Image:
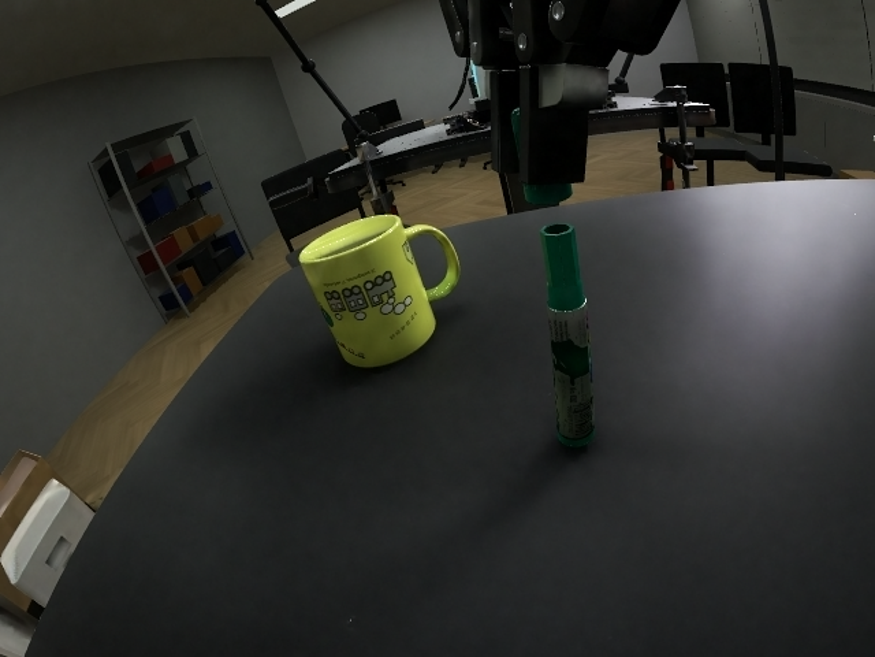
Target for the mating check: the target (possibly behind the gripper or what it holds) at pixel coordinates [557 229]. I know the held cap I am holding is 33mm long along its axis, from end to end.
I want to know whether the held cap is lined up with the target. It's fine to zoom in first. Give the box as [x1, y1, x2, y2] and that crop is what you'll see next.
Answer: [480, 140, 620, 280]
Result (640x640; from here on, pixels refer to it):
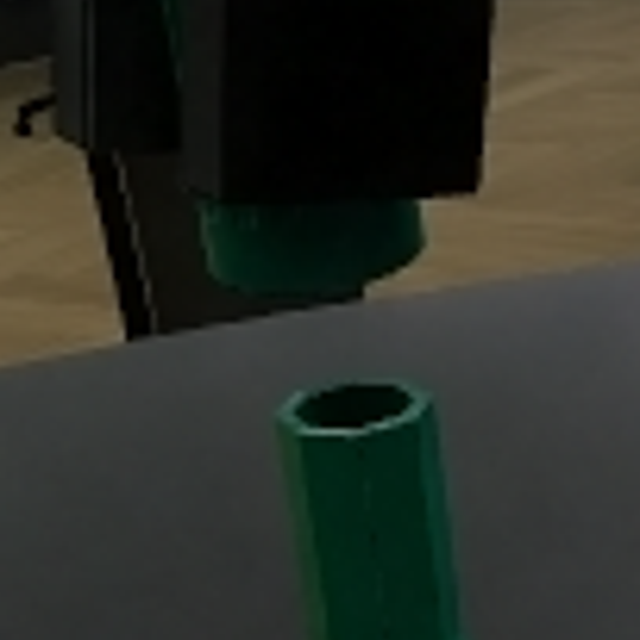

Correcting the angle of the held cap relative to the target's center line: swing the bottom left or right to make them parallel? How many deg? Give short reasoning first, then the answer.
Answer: Bottom at (315, 254)
10 mm back along its center line: (294, 136)
If it were straight, that would be at (293, 133)
The difference has a component of 0.0 px right
At about 12.98 px/mm, that's 0.0 / 12.98 = 0.0 mm
Its rear end leans asin(0.0 / 10) = 0° that way
Answer: 0 degrees

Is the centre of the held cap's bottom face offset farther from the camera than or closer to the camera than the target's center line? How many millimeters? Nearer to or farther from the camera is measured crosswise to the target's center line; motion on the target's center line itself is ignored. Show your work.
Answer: Bottom at (315, 254), target at (353, 405)
Gap along the axis ≈ 12.7 mm
Pushed straight on, it lands at (340, 401)
Its miss has a component of 6.3 px farther from the camera
Scale that way ≈ 4.39 px/mm
Offset = 6.3 / 4.39 = 1.4 mm
Answer: 1.4 mm farther

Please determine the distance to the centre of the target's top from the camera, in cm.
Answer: 14.6 cm

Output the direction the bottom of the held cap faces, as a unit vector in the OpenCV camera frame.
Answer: [0.29, 0.75, 0.59]

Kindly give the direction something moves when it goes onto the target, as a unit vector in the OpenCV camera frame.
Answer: [0.27, 0.81, 0.52]
